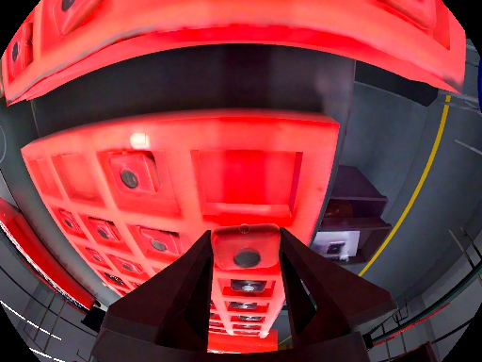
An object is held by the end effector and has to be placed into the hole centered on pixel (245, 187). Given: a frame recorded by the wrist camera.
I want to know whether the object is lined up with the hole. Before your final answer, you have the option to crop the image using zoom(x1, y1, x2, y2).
zoom(150, 100, 370, 320)
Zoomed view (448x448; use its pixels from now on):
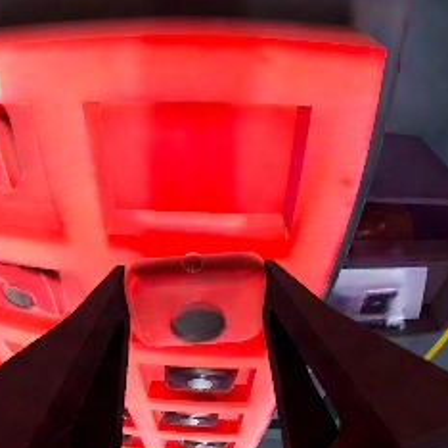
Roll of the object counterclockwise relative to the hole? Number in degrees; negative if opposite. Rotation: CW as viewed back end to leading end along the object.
4
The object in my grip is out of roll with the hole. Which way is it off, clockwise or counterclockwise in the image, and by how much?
Counterclockwise, by 4°.
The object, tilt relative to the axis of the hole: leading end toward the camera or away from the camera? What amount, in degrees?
6 degrees away
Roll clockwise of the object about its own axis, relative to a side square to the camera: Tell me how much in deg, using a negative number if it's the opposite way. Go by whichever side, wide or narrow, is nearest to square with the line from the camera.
-1
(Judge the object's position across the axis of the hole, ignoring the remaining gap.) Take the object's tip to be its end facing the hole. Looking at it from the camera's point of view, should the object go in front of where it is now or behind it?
front
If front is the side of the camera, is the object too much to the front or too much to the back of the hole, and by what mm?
Too much to the back, 32.1 mm.
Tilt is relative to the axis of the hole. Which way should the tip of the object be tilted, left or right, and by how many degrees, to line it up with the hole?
Right, 5 degrees
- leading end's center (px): (196, 293)
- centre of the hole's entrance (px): (195, 178)
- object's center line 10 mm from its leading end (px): (197, 318)
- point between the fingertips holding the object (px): (195, 278)
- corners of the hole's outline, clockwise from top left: (81, 101), (312, 105), (288, 240), (104, 233)
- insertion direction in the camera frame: [0.08, -0.54, 0.84]
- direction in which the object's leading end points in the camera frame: [-0.02, -0.45, 0.89]
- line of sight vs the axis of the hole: 35 degrees
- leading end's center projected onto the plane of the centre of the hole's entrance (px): (198, 256)
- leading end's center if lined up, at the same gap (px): (192, 214)
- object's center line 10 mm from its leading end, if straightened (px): (194, 320)
